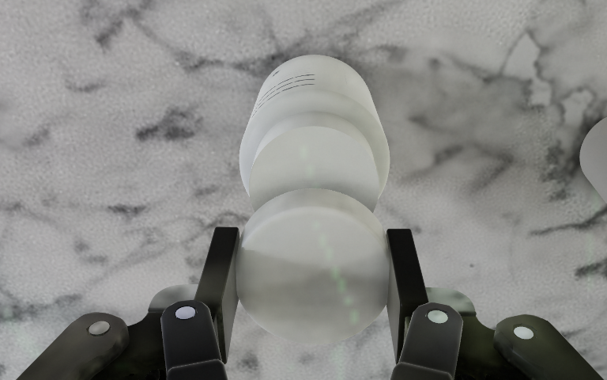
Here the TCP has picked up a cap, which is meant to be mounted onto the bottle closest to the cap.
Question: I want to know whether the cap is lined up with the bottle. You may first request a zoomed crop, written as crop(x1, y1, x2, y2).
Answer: crop(180, 30, 530, 380)
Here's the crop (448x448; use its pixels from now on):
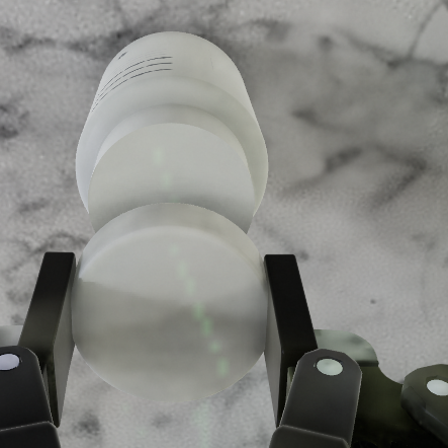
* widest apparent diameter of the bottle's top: 167 px
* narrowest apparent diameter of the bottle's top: 155 px
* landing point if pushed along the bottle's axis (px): (171, 275)
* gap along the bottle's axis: 8.3 mm
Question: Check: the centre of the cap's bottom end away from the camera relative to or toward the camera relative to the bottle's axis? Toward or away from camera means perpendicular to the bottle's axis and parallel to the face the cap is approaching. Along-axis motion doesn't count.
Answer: away
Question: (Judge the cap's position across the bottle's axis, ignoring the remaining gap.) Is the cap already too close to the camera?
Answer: No
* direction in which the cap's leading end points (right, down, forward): [0.03, -0.39, 0.92]
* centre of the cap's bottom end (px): (170, 290)
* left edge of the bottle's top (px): (87, 201)
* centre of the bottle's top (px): (170, 203)
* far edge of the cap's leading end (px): (168, 371)
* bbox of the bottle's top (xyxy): [87, 123, 254, 278]
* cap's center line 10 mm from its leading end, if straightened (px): (170, 310)
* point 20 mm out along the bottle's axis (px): (169, 237)
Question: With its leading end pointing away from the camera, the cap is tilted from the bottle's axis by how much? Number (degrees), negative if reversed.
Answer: -2
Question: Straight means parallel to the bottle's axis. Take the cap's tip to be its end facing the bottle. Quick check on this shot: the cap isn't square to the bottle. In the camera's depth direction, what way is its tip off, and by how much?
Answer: Toward the camera, 2°
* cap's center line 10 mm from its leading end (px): (170, 311)
